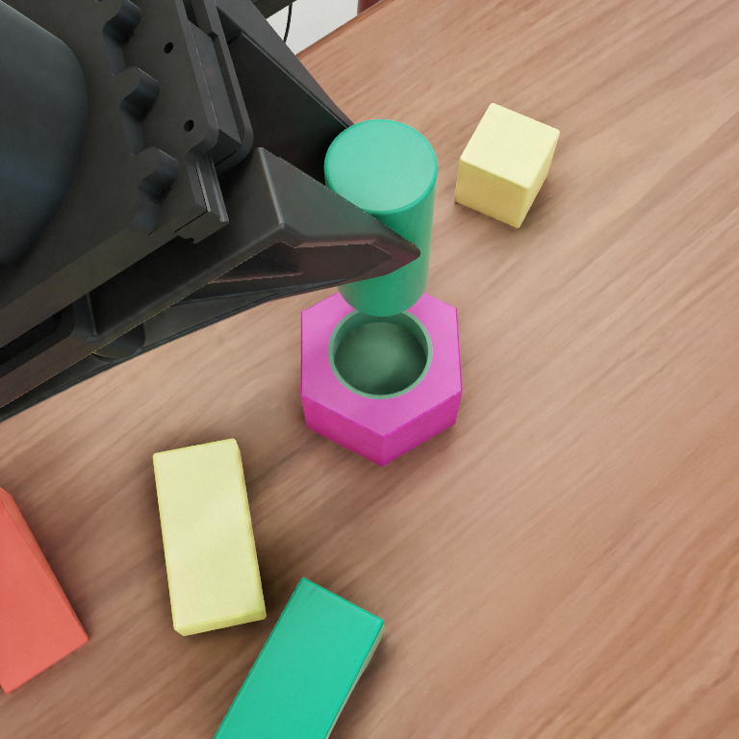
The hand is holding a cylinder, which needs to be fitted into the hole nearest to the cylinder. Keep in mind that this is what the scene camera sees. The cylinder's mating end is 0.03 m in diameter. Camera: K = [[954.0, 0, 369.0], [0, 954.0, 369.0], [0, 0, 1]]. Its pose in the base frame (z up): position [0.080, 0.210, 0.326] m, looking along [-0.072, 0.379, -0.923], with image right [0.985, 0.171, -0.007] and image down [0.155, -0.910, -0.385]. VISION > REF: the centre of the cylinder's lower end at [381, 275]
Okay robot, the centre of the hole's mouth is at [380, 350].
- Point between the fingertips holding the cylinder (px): [387, 219]
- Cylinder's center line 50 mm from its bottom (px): [384, 187]
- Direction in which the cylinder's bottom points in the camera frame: [0.00, 0.39, 0.92]
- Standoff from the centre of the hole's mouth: 23.5 mm
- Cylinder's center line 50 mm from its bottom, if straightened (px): [382, 188]
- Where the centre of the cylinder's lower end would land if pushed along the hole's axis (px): [381, 308]
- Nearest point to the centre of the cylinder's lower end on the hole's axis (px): [380, 320]

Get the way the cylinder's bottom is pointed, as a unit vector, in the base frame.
[-0.01, -0.01, -1.00]

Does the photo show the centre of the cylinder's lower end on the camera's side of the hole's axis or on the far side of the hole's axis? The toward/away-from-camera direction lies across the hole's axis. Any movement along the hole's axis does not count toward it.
Far side

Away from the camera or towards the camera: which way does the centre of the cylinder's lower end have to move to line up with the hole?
Towards

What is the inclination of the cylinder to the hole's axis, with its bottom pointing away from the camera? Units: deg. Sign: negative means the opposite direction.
0

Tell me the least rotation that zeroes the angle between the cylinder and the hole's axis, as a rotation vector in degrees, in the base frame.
[0, -1, 0]

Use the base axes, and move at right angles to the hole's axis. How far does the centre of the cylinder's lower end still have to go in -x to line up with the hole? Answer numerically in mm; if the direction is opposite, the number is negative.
-2.3
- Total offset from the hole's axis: 15.8 mm
